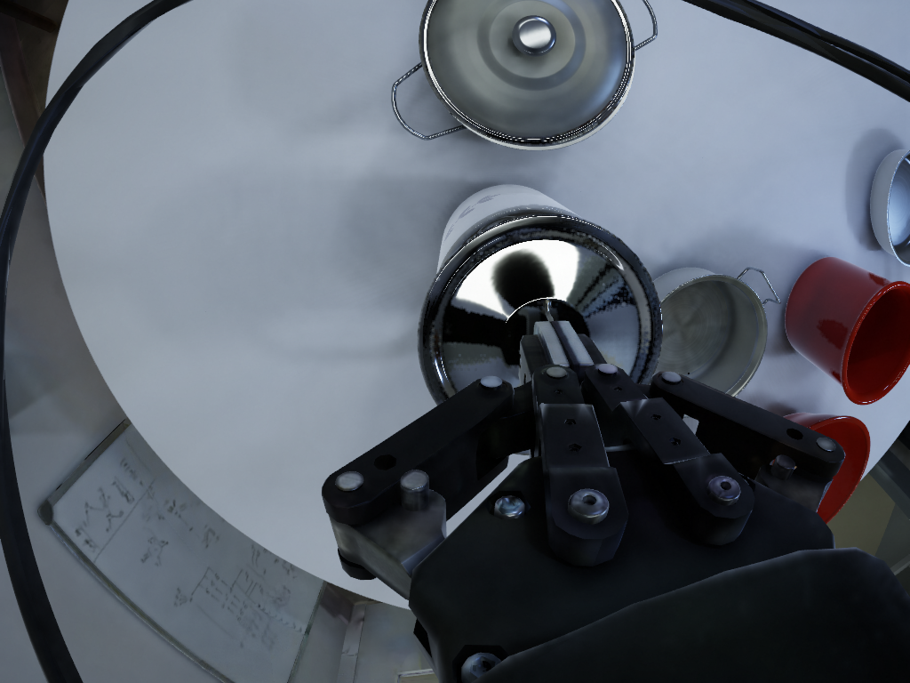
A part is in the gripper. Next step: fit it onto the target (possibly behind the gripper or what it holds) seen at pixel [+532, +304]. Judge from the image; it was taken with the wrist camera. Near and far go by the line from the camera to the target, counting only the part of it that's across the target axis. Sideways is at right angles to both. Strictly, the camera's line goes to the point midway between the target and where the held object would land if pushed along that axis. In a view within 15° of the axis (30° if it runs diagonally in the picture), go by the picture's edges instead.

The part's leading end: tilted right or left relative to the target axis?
left

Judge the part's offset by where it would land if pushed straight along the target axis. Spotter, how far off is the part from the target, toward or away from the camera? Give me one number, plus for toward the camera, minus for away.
-11.9 mm

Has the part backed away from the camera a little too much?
Yes

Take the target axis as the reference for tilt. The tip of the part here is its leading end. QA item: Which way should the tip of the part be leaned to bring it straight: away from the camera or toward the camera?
The tip should be leaned 8° toward the camera.

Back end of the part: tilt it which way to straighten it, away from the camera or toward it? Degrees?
Away from the camera, 8°
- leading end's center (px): (544, 341)
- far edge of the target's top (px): (565, 382)
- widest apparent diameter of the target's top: 195 px
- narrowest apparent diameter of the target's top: 182 px
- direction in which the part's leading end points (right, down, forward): [0.01, -0.27, 0.96]
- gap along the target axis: 0.0117 m
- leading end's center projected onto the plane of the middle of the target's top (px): (539, 330)
